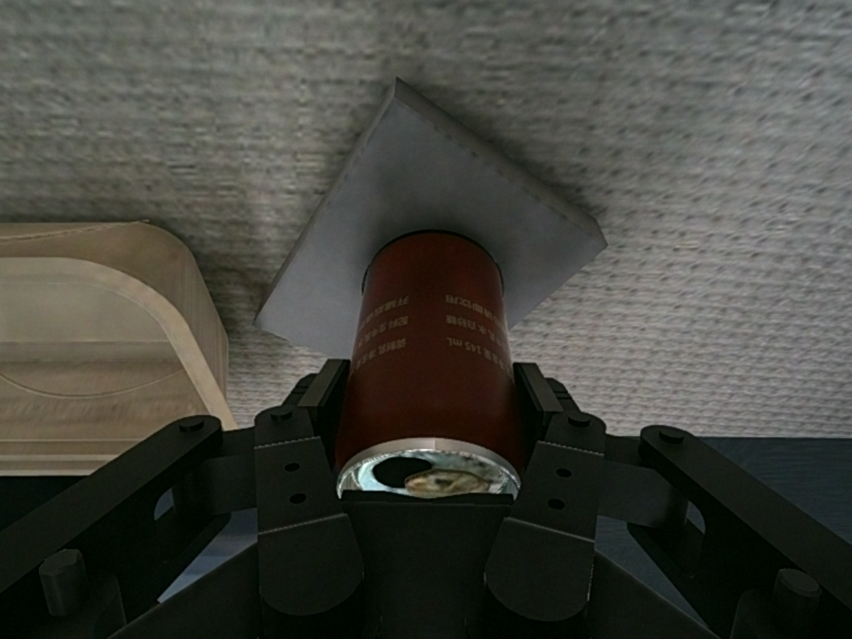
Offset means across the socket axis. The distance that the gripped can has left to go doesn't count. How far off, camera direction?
5.6 mm too close to the camera.
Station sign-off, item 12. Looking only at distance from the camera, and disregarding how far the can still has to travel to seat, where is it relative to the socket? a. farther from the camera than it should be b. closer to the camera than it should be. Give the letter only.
b
